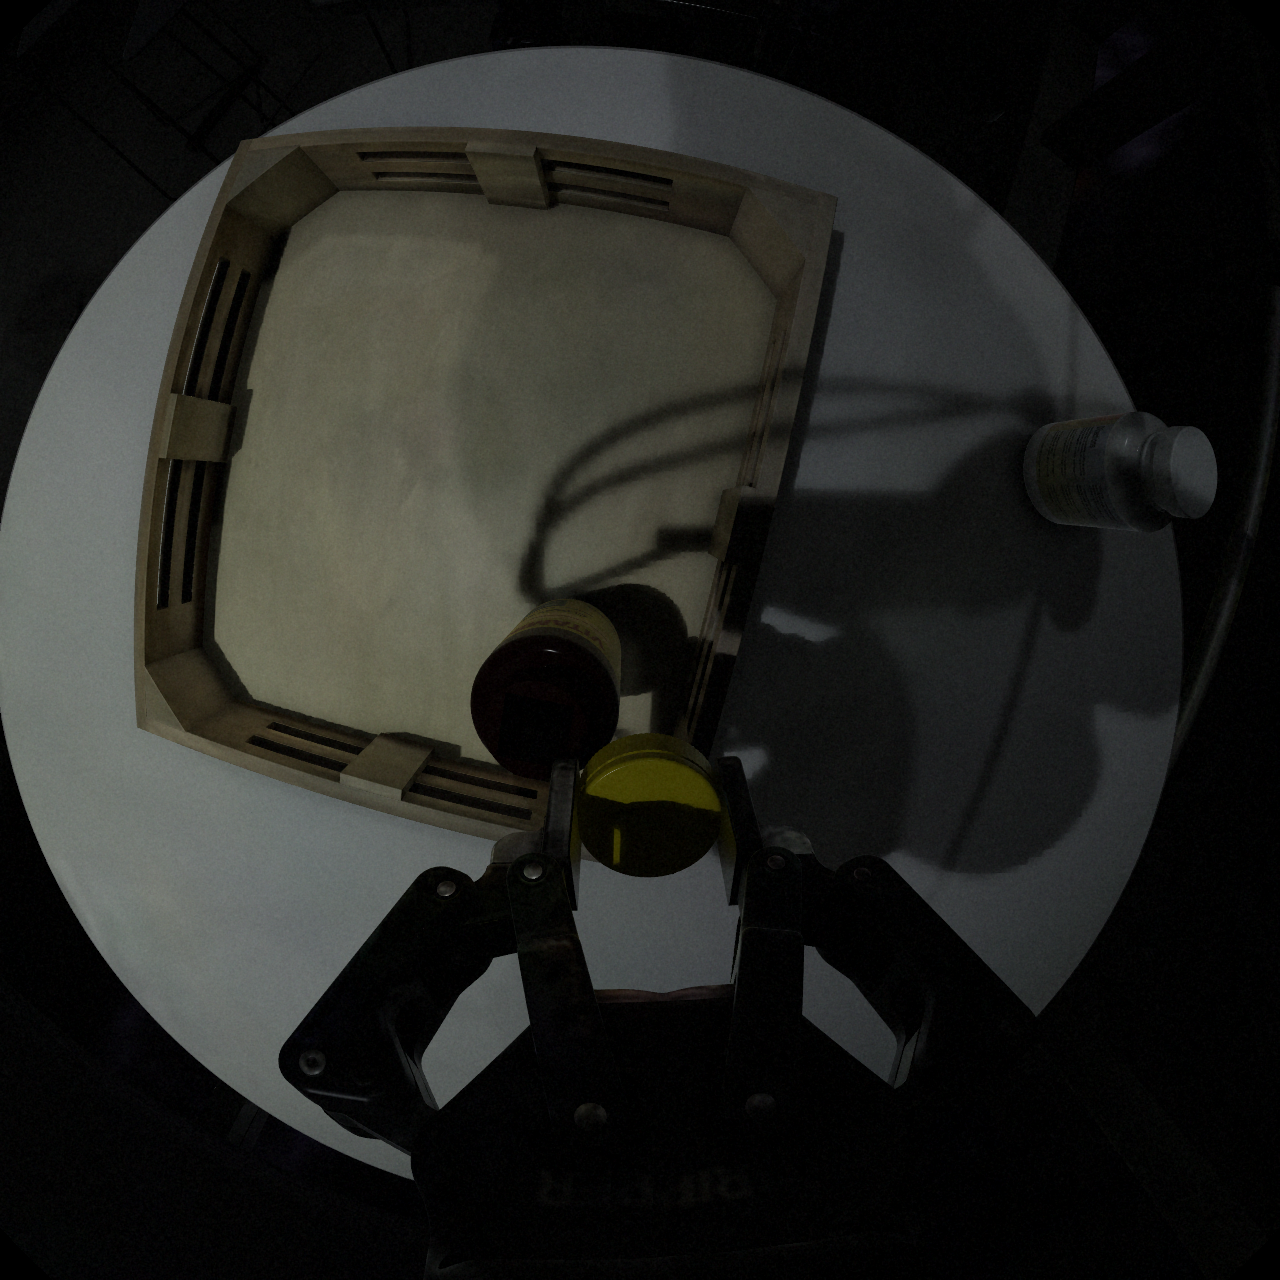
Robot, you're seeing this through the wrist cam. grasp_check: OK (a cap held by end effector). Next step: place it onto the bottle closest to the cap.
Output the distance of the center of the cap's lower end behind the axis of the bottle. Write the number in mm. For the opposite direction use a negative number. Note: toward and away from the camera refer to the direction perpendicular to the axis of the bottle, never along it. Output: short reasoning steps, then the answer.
Leading end at (647, 794), bottle at (534, 731)
Gap along the axis ≈ 14.6 mm
Pushed straight on, it lands at (646, 773)
Its miss has a component of 26.0 px away from the viewer
Scale that way ≈ 3.0 px/mm
Offset = 26.0 / 3.0 = 8.7 mm
Final answer: +8.7
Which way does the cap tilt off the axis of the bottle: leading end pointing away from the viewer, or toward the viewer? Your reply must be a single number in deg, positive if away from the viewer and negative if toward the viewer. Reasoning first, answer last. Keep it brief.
If it were straight, the cap would be seen about 27° from end-on
It's seen about 32° from end-on
Its back end leans 32 - 27 = 5° away from the viewer, so its leading end points toward the viewer
Final answer: -5
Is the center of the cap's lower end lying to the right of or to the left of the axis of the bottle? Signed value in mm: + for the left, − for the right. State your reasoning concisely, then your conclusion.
Leading end at (647, 794), bottle at (534, 731)
Gap along the axis ≈ 14.6 mm
Pushed straight on, it lands at (646, 773)
Its miss has a component of 116.6 px to the right
Scale that way ≈ 3.29 px/mm
Offset = 116.6 / 3.29 = 35.4 mm
Final answer: -35.4
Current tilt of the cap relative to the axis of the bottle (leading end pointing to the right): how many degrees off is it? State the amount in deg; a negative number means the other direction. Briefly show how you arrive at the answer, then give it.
Leading end at (647, 794)
10 mm back along its center line: (649, 814)
If it were straight, that would be at (649, 811)
The difference has a component of 0.5 px to the right
At about 3.68 px/mm, that's 0.5 / 3.68 = 0.1 mm
Its back end leans asin(0.1 / 10) = 1° that way, so its leading end points to the left
Final answer: -1
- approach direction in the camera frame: [-0.02, -0.21, 0.98]
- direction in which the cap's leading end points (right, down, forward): [-0.02, -0.29, 0.96]
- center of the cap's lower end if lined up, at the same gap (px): (527, 750)
